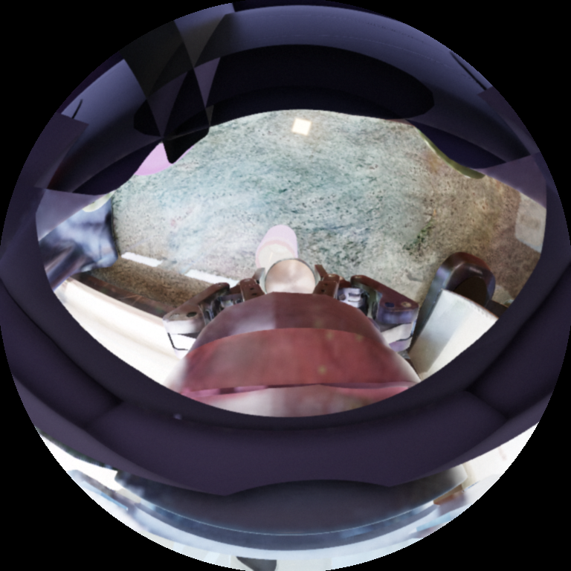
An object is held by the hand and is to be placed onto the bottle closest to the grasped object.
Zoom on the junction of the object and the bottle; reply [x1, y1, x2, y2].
[250, 210, 370, 330]
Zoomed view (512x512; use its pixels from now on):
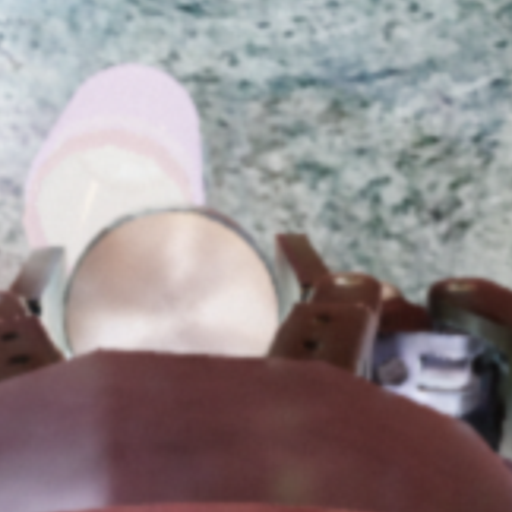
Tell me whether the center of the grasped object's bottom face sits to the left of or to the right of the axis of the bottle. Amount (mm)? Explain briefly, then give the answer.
Leading end at (173, 305), bottle at (108, 223)
Gap along the axis ≈ 12.7 mm
Pushed straight on, it lands at (173, 280)
Its miss has a component of 72.2 px right
Scale that way ≈ 4.44 px/mm
Offset = 72.2 / 4.44 = 16.3 mm
Answer: 16.3 mm right
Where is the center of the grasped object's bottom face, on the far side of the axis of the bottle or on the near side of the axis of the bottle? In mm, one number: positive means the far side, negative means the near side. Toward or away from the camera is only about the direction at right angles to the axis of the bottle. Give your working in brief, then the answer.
Leading end at (173, 305), bottle at (108, 223)
Gap along the axis ≈ 12.7 mm
Pushed straight on, it lands at (173, 280)
Its miss has a component of 48.4 px to the far side
Scale that way ≈ 4.1 px/mm
Offset = 48.4 / 4.1 = 11.8 mm
Answer: 11.8
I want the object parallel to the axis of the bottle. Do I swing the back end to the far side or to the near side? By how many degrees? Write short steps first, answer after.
If it were straight, the object would be seen about 26° from end-on
It's seen about 11° from end-on
Its back end leans 26 - 11 = 15° to the near side, so its leading end points to the far side
Answer: 15° to the far side
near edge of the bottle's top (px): (117, 140)
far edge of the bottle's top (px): (100, 301)
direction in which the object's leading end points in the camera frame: [0.04, -0.21, 0.98]
